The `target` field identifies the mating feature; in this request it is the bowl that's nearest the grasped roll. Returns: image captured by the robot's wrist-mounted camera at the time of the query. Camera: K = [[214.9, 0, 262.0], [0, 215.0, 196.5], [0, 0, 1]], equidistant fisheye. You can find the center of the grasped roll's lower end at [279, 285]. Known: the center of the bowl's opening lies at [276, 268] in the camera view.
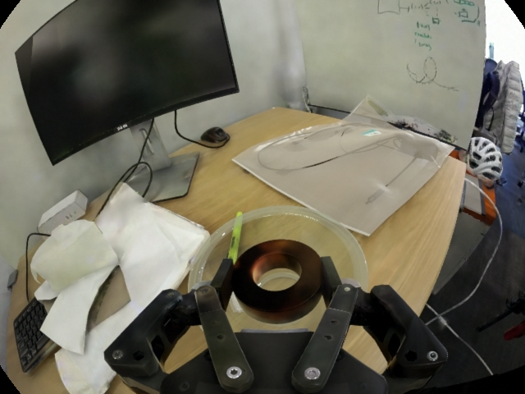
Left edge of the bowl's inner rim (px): [199, 282]
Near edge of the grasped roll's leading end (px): [287, 323]
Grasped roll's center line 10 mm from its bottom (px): [277, 277]
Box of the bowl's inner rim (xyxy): [199, 212, 358, 349]
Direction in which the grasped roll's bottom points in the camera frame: [0.15, 0.85, 0.50]
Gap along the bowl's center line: 29.2 mm
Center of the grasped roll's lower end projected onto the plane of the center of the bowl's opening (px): [282, 300]
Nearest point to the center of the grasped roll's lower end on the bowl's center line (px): [272, 251]

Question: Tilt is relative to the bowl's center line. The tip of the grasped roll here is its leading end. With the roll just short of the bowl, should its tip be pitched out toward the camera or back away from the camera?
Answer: Back away from the camera

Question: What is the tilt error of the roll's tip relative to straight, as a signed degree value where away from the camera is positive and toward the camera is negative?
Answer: -9°

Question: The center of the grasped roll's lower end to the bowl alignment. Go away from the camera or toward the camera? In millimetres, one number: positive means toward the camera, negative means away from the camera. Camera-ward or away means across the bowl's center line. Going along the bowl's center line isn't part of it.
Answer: -33.7

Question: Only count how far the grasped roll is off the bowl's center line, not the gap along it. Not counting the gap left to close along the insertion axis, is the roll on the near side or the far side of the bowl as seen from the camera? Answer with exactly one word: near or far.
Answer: near
